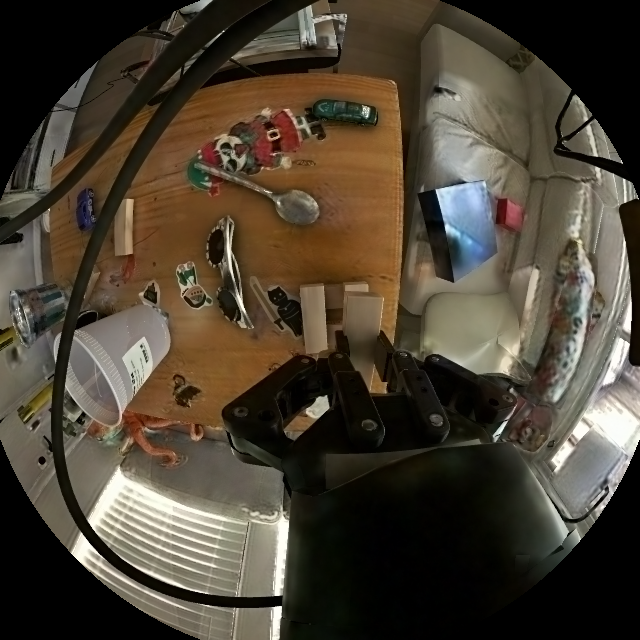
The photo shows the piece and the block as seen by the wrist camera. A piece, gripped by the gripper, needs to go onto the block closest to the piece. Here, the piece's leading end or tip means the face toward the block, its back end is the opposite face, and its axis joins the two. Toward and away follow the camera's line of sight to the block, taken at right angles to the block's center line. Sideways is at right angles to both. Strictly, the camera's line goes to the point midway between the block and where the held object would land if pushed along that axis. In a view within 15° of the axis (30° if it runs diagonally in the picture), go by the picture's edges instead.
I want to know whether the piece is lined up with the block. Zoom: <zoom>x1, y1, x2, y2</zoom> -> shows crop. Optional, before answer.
<zoom>260, 240, 430, 410</zoom>
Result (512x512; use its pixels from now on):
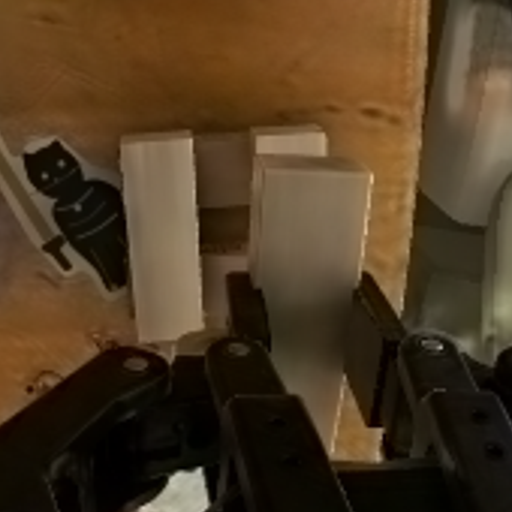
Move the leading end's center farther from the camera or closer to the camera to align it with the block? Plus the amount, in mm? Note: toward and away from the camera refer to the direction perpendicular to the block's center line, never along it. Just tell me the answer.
farther, 15.4 mm
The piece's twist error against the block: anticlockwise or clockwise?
The twist error is clockwise.
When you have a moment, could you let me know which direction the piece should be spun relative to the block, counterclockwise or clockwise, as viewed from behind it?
Counterclockwise
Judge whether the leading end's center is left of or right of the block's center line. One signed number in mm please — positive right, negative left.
-7.2
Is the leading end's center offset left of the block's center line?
yes
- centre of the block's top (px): (291, 238)
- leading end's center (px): (292, 301)
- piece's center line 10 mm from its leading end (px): (299, 319)
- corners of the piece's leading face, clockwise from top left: (254, 152), (357, 156), (322, 423), (234, 423)
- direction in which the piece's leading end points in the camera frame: [-0.01, -0.36, 0.93]
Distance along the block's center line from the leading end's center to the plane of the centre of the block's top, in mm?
Can't tell exactly at this size: probably 66 to 92 mm. A closer look would settle it.
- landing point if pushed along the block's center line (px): (256, 209)
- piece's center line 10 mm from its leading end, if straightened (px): (300, 319)
